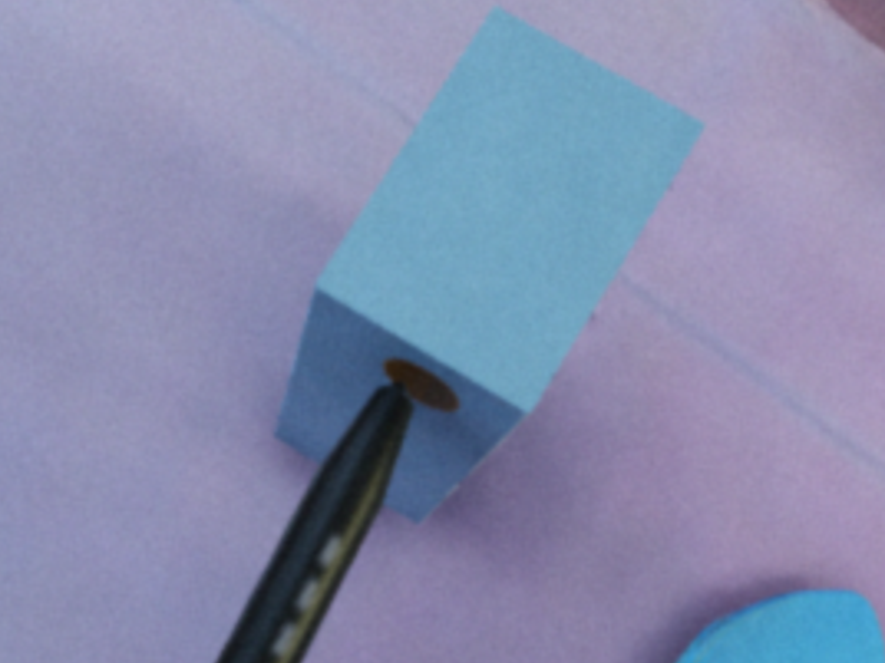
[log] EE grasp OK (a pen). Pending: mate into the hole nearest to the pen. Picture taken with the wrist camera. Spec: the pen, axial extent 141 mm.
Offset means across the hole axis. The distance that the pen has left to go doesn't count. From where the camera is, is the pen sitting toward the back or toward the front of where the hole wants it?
front
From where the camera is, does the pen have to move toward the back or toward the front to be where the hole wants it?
back
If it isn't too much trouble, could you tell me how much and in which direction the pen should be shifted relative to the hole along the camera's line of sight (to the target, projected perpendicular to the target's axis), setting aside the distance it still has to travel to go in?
2 mm away from the camera
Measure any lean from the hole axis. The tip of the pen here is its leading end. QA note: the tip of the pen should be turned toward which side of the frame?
Right
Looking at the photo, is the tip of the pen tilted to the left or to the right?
To the left.
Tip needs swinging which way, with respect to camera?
Away from the camera.
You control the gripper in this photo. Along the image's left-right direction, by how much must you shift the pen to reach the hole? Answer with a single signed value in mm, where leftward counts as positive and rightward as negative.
-2 mm
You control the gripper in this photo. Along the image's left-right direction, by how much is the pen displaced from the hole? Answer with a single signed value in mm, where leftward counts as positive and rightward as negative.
+2 mm
